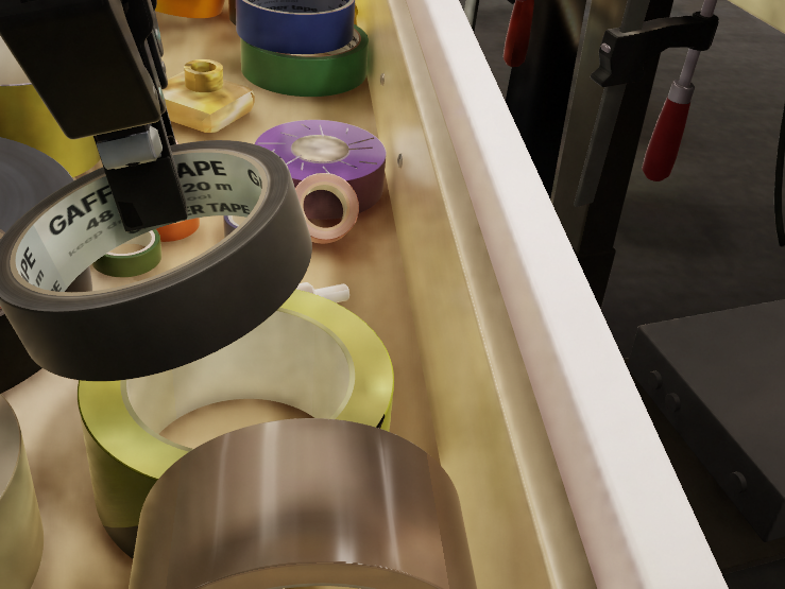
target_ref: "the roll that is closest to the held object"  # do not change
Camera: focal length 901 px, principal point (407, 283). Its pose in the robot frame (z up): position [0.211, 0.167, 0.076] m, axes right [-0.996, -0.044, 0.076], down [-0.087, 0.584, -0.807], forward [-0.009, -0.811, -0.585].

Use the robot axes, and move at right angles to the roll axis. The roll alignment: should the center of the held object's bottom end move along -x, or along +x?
-x

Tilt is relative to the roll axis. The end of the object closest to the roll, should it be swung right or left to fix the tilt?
It should be swung left.

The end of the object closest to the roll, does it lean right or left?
It leans right.

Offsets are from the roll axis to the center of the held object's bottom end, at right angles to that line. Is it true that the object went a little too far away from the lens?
No

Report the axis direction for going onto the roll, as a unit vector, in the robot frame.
[0.00, 0.00, -1.00]

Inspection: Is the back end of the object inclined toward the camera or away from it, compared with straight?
The back end is inclined 4° away from the camera.

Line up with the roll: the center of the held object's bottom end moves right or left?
Right

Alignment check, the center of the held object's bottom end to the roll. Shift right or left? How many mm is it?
20.7 mm right

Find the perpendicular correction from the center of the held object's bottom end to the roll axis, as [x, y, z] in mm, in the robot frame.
[-19.1, -8.6, 0.0]

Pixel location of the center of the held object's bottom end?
(170, 281)

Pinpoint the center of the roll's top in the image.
(240, 372)

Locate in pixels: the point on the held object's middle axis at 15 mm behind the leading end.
(152, 242)

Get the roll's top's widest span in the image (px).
317

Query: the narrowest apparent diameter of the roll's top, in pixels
209

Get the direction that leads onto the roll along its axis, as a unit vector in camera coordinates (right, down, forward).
[-0.08, 0.81, 0.59]

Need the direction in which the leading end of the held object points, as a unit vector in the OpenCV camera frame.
[0.21, 0.80, 0.57]

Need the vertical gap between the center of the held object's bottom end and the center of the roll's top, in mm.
43.5

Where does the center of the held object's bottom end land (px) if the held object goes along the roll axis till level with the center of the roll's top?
(180, 384)
